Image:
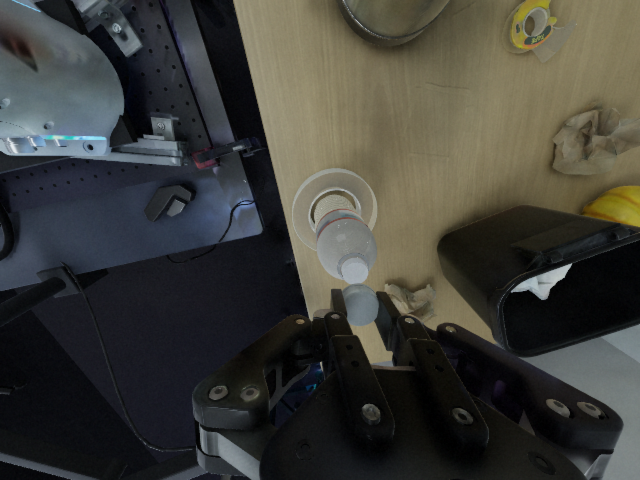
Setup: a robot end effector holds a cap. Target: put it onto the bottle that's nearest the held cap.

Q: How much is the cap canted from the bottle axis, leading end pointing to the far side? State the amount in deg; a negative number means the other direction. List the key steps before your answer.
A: Leading end at (357, 301)
10 mm back along its center line: (359, 308)
If it were straight, that would be at (360, 310)
The difference has a component of 2.1 px to the near side
At about 1.16 px/mm, that's 2.1 / 1.16 = 1.8 mm
Its back end leans asin(1.8 / 10) = 10° that way, so its leading end points to the far side
So: 10
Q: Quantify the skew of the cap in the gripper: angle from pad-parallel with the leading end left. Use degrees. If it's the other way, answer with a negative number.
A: 0
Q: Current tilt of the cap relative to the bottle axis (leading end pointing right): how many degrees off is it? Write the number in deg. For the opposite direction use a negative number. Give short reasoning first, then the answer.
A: Leading end at (357, 301)
10 mm back along its center line: (359, 308)
If it were straight, that would be at (360, 310)
The difference has a component of 0.0 px right
At about 1.47 px/mm, that's 0.0 / 1.47 = 0.0 mm
Its back end leans asin(0.0 / 10) = 0° that way
So: 0
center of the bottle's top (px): (355, 273)
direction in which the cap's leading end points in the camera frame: [0.01, -0.22, 0.97]
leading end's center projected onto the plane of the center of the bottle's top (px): (349, 276)
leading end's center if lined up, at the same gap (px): (364, 298)
